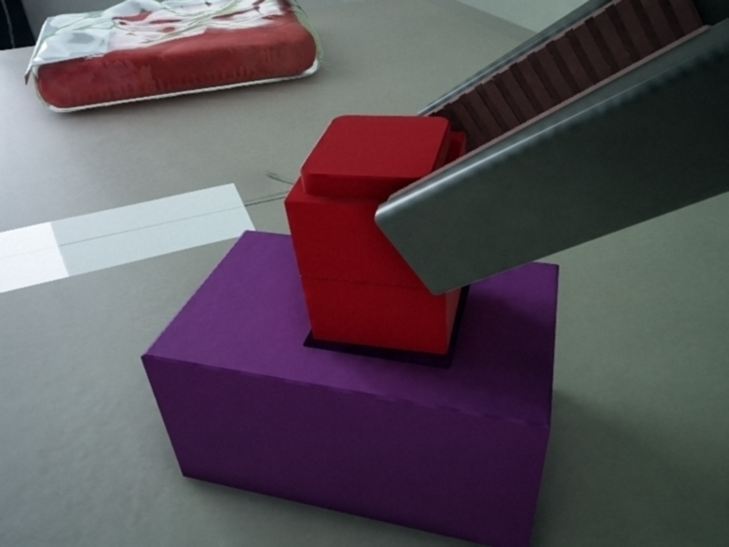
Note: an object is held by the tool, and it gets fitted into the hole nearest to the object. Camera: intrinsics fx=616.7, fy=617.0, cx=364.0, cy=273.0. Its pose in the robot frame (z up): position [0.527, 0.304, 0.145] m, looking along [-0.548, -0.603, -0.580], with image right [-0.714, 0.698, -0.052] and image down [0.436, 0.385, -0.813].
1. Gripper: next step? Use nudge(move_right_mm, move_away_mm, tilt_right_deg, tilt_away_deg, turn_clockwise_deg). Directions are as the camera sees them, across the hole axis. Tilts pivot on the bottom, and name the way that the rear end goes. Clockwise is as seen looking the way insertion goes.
nudge(-0.4, 0.0, 3, 3, 1)
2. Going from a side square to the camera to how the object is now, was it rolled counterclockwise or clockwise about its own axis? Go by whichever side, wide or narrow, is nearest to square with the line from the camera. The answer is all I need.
Clockwise
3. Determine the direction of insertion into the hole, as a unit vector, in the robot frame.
[0.00, 0.00, -1.00]
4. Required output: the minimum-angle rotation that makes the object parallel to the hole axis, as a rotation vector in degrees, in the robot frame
[0, -4, 0]
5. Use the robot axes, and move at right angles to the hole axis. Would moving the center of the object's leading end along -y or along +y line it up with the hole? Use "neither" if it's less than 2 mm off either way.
neither
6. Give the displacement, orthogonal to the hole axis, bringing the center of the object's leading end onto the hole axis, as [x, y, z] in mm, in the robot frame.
[0.3, -0.3, 0.0]
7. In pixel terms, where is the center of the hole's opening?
(391, 310)
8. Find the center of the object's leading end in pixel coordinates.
(393, 301)
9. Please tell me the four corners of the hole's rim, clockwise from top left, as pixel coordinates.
(346, 263), (471, 278), (449, 369), (301, 346)
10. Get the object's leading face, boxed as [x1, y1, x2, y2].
[312, 257, 466, 355]
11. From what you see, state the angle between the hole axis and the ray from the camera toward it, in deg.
51
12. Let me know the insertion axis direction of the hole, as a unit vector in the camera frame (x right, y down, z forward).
[0.05, 0.81, 0.58]
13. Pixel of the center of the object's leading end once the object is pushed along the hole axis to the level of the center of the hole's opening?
(393, 310)
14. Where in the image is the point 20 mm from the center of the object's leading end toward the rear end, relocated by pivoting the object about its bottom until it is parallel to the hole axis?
(391, 232)
